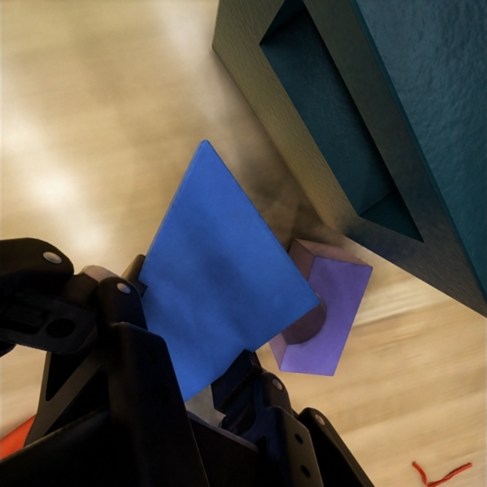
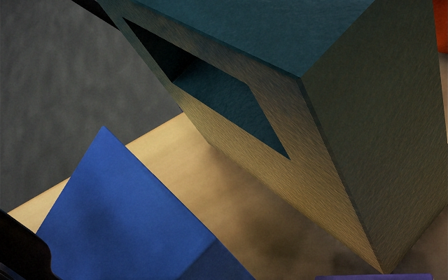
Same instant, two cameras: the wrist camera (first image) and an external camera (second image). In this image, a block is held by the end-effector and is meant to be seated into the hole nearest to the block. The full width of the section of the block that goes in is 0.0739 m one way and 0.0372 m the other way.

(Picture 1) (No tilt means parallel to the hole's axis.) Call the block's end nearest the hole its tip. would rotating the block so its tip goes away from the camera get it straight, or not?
no

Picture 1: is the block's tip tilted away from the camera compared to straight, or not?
yes

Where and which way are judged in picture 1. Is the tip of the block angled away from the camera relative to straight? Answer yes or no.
yes

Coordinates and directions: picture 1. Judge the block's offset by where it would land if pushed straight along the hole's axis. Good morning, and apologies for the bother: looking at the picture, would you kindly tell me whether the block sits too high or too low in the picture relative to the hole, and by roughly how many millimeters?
Too low, by 6.6 mm

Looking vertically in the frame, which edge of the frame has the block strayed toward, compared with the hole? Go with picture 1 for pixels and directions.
The bottom edge

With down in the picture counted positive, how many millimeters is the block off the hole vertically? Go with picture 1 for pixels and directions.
6.6 mm

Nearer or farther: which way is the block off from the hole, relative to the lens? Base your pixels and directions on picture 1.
Farther

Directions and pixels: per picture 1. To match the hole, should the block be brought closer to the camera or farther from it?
Closer

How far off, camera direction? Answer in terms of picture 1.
22.3 mm too far from the camera.
